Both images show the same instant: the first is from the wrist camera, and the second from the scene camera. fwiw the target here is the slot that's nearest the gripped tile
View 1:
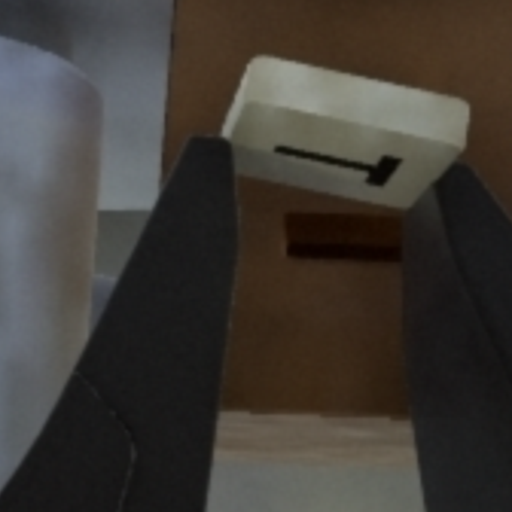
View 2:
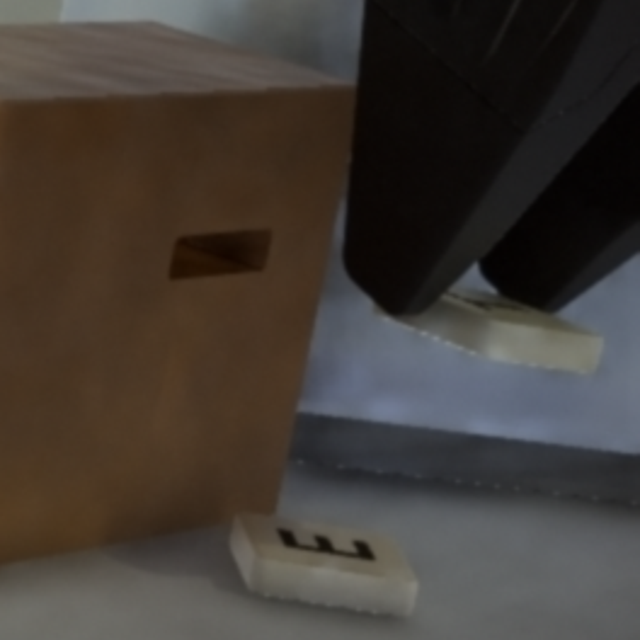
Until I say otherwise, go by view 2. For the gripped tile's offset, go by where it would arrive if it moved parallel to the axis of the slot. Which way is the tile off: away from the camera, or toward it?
away
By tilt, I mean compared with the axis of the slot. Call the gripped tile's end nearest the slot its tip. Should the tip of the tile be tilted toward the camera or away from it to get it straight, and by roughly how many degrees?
Toward the camera, 12°
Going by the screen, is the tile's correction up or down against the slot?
The correction is down on the screen.
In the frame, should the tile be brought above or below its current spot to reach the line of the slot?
Below
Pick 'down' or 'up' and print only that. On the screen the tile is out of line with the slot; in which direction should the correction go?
down
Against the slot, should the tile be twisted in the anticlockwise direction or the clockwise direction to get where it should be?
anticlockwise
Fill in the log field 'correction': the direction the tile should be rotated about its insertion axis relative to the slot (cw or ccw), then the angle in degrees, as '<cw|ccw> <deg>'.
ccw 6
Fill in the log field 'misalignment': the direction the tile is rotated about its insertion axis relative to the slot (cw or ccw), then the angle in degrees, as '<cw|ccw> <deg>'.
cw 6
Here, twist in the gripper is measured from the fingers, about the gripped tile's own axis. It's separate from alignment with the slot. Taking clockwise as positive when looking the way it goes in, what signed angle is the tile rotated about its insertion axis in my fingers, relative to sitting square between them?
7°
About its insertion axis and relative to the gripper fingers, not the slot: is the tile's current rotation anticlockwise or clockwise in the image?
clockwise
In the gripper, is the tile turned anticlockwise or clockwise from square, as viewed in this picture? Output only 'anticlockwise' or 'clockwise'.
clockwise
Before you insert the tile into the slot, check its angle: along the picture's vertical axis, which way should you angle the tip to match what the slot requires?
Down
